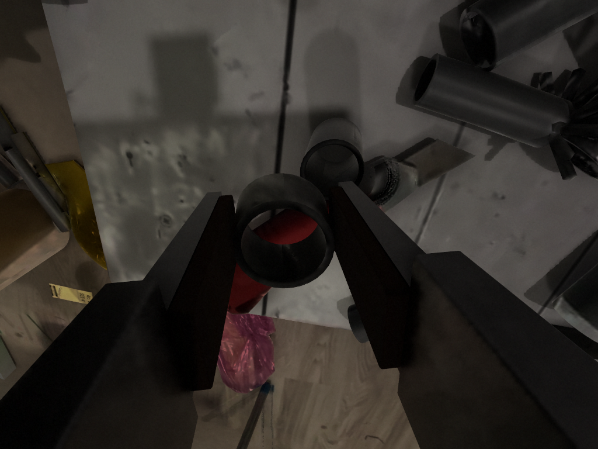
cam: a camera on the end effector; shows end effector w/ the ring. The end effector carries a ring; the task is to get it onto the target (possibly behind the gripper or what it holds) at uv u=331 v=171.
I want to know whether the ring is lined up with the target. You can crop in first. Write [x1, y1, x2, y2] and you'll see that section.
[190, 100, 400, 310]
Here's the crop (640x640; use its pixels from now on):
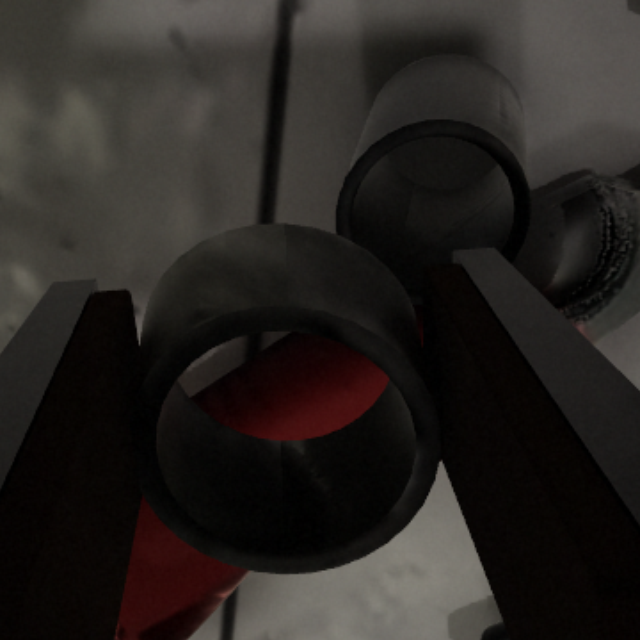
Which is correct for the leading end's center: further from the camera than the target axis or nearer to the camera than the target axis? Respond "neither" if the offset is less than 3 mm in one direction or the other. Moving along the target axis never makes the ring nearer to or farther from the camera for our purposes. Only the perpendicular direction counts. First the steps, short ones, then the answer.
Leading end at (282, 344), target at (432, 218)
Gap along the axis ≈ 36.7 mm
Pushed straight on, it lands at (324, 214)
Its miss has a component of 15.3 px further from the camera
Scale that way ≈ 7.35 px/mm
Offset = 15.3 / 7.35 = 2.1 mm
Final answer: neither
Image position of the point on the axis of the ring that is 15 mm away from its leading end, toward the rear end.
(288, 429)
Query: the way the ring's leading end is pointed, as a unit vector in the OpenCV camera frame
[-0.08, -0.50, 0.86]
